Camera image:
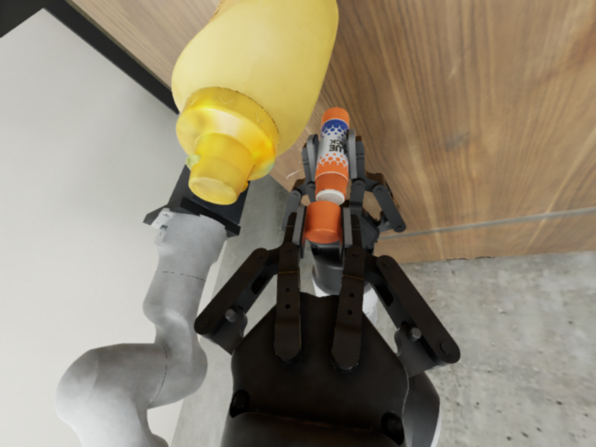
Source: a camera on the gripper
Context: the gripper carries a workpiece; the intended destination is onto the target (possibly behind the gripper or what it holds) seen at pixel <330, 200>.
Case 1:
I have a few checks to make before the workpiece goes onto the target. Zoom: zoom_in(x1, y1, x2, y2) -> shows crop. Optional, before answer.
zoom_in(270, 170, 370, 270)
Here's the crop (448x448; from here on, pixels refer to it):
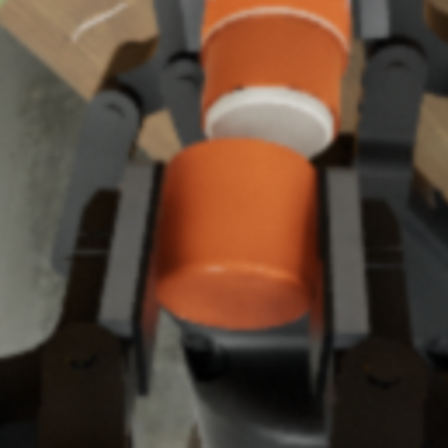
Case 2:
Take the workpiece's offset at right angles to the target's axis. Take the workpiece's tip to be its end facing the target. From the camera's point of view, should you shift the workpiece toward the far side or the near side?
The near side
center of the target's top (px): (268, 136)
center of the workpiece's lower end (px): (240, 177)
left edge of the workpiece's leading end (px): (165, 174)
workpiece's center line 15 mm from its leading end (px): (236, 252)
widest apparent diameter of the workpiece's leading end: 152 px
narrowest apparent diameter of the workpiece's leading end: 76 px
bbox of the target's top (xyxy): [206, 99, 333, 168]
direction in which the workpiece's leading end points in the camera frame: [0.10, -0.89, 0.43]
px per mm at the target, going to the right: 5.6
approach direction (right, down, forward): [0.11, -0.89, 0.44]
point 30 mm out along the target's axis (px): (260, 289)
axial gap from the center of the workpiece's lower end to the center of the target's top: 6.2 mm
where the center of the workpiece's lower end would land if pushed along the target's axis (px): (242, 148)
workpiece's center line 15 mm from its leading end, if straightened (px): (235, 251)
